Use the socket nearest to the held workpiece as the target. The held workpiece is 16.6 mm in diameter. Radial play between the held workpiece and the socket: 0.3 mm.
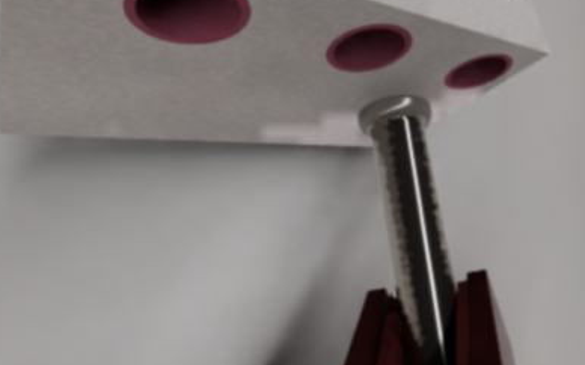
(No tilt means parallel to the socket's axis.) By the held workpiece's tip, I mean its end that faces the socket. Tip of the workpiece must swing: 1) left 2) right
1
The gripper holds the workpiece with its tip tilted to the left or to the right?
The tip is tilted to the right.
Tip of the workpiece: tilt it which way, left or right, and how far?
3° to the left
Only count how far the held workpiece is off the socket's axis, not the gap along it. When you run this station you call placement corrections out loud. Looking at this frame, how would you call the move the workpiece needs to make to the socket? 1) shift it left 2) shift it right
1
